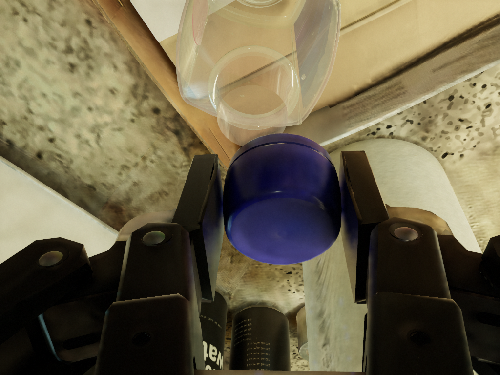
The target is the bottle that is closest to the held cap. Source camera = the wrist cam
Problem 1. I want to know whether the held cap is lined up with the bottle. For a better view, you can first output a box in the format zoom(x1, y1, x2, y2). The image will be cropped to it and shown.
zoom(150, 20, 410, 280)
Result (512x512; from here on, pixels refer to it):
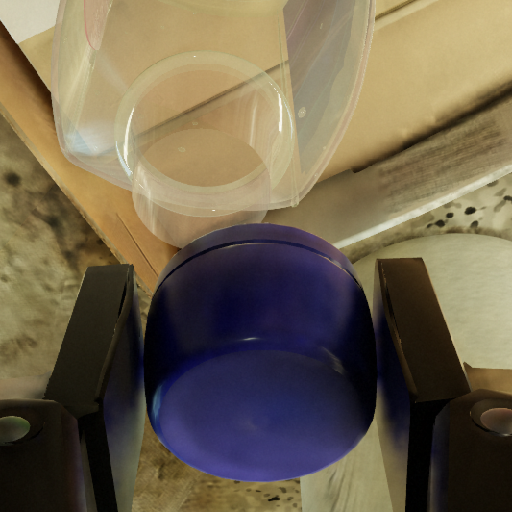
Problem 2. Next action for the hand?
Swing the held cap's tail end 5.6° closer to the camera, pivoting on its leading end. Shift the held cap 8.7 mm left and 2.6 mm closer to the camera. Then slide it straight on.
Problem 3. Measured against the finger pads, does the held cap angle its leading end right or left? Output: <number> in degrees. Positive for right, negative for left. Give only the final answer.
-0.8
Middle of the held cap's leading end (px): [257, 302]
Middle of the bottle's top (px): [201, 193]
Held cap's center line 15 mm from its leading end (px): [259, 380]
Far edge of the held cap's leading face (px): [254, 373]
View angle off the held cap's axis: 42.9°
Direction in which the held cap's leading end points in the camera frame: [0.03, -0.70, 0.71]
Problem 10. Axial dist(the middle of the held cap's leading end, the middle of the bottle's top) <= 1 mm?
No
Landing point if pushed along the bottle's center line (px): [254, 207]
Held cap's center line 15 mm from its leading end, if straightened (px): [259, 372]
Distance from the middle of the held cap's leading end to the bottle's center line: 9.1 mm
